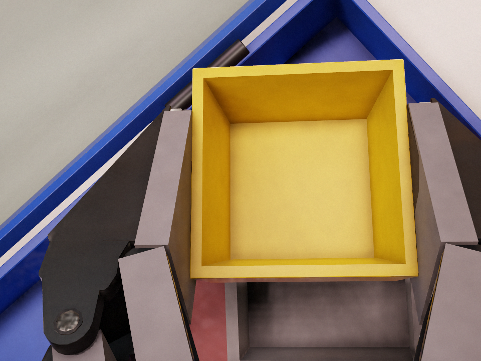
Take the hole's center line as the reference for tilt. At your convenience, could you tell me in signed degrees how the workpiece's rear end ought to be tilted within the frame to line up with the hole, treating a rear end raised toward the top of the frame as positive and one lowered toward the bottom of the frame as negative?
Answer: -9°

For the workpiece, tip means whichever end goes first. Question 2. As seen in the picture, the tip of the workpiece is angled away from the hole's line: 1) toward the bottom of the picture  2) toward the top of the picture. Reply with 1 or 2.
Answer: 1

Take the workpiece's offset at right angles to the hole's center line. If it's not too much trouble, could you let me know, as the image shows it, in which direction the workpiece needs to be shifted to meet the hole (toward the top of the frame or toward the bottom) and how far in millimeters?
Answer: Toward the bottom of the frame, 22.6 mm

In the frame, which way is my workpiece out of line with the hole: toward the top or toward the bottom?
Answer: top

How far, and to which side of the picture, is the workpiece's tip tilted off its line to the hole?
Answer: 5° to the left

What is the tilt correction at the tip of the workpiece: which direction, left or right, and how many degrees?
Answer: Right, 5°

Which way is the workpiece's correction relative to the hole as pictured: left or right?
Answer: Right
